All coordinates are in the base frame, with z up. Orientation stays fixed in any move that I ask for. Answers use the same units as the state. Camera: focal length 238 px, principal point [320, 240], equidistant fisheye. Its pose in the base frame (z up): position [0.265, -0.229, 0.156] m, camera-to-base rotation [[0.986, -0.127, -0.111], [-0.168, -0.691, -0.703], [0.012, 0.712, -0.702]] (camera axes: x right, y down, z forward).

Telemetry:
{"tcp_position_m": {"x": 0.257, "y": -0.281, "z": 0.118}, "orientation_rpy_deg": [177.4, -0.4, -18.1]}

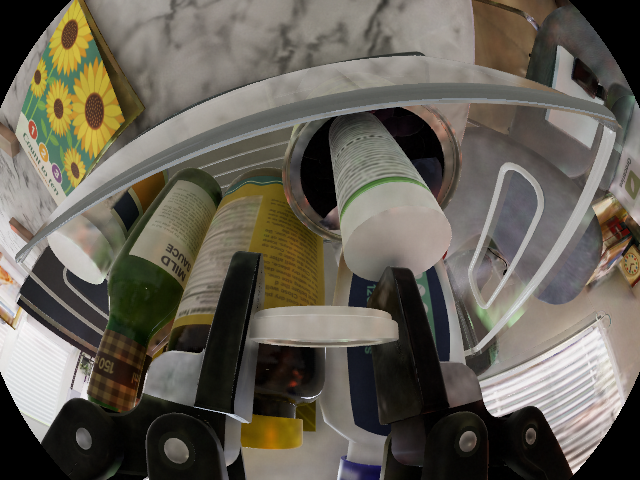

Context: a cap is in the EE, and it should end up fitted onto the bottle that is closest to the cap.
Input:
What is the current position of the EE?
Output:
{"x": 0.257, "y": -0.281, "z": 0.118}
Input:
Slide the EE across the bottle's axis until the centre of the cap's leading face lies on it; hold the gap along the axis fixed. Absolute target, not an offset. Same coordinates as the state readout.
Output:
{"x": 0.278, "y": -0.277, "z": 0.118}
